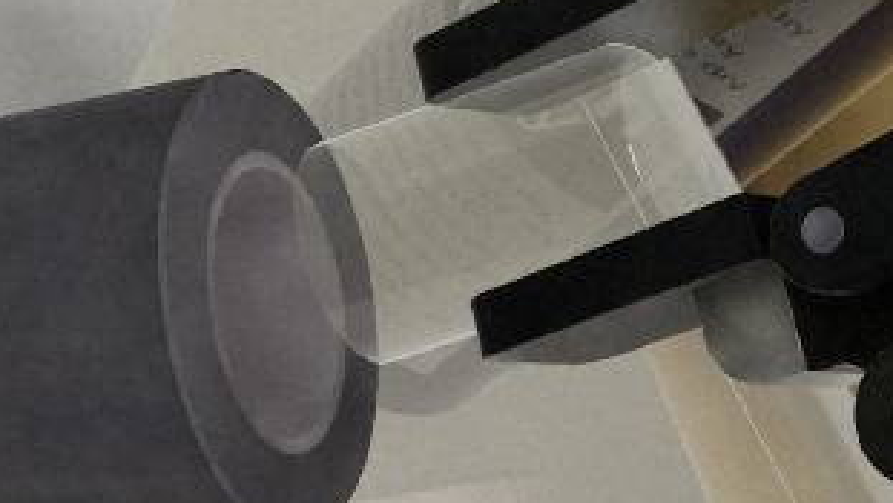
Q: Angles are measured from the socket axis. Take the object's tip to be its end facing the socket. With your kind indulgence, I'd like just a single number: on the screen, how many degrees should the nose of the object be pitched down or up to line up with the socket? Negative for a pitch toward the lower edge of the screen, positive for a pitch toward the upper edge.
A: +9°

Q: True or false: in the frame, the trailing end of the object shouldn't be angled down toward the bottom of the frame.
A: False

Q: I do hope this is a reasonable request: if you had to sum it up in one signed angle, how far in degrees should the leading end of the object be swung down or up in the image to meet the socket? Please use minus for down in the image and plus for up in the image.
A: +9°

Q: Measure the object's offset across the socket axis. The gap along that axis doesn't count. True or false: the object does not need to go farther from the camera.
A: True

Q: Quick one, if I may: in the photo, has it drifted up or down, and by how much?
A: Up, 4.2 mm

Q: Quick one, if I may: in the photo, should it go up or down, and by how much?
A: Down, 4.2 mm

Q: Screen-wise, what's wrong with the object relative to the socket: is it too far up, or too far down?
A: It's too far up on the screen.

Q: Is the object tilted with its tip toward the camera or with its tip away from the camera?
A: It's tilted 2° with its tip away from the camera.
